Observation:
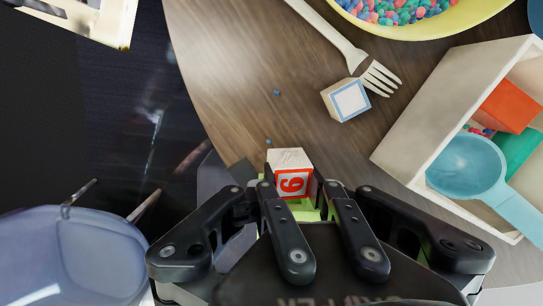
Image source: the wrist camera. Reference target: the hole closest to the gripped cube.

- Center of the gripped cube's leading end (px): (285, 187)
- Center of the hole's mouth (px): (285, 189)
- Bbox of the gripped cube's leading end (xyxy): [265, 175, 308, 201]
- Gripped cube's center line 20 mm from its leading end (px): (287, 168)
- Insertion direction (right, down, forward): [-0.03, 0.88, 0.47]
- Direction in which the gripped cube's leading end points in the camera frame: [-0.04, 0.89, 0.46]
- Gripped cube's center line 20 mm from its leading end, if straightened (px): (287, 168)
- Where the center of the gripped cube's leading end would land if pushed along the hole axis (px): (285, 189)

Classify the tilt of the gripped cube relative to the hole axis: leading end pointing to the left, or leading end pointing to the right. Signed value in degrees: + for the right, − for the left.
-1

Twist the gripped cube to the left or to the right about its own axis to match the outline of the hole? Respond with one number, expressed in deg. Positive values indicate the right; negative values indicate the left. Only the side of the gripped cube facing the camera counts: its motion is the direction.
-8

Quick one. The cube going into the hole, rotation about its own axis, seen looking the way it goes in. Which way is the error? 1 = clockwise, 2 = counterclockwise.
2

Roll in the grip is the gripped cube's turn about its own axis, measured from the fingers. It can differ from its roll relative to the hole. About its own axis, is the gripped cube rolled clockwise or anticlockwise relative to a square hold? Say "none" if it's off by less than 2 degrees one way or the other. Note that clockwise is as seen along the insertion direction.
Anticlockwise

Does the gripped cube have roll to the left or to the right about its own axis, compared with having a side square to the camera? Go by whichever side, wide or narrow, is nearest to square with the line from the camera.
Right
